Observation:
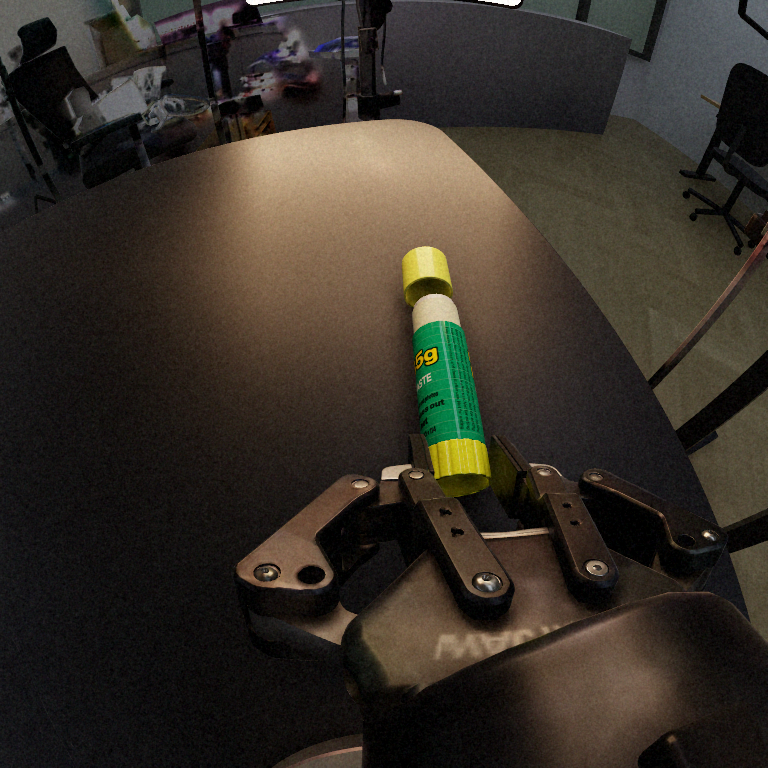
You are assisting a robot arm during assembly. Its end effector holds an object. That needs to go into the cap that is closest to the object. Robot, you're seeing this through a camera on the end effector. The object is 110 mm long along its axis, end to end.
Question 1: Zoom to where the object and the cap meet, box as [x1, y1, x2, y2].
[290, 230, 510, 450]
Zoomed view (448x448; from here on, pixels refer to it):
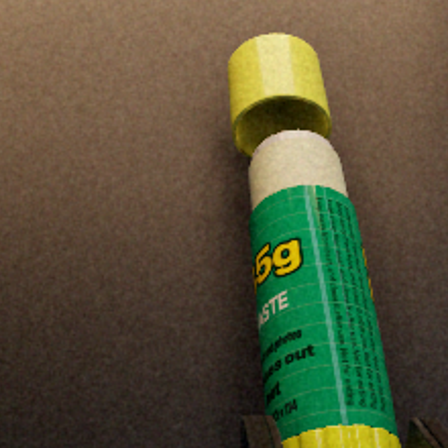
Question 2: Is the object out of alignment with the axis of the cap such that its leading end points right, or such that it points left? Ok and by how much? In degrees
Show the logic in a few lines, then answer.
Leading end at (292, 160)
50 mm back along its center line: (313, 297)
If it were straight, that would be at (311, 304)
The difference has a component of 3.4 px right
At about 3.91 px/mm, that's 3.4 / 3.91 = 0.9 mm
Its back end leans asin(0.9 / 50) = 1° that way, so its leading end points left
Answer: left, 1°
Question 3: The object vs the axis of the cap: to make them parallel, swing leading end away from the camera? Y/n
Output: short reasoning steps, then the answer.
If it were straight, the object would be seen about 48° from end-on
It's seen about 44° from end-on
Its back end leans 48 - 44 = 4° towards the camera, so its leading end points away from the camera
Answer: no
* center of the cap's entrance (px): (281, 132)
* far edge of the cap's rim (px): (286, 162)
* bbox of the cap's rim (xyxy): [236, 98, 327, 162]
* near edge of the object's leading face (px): (288, 129)
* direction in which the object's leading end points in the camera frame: [-0.03, -0.82, 0.58]
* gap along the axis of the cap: 9.8 mm
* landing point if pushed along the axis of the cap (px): (289, 136)
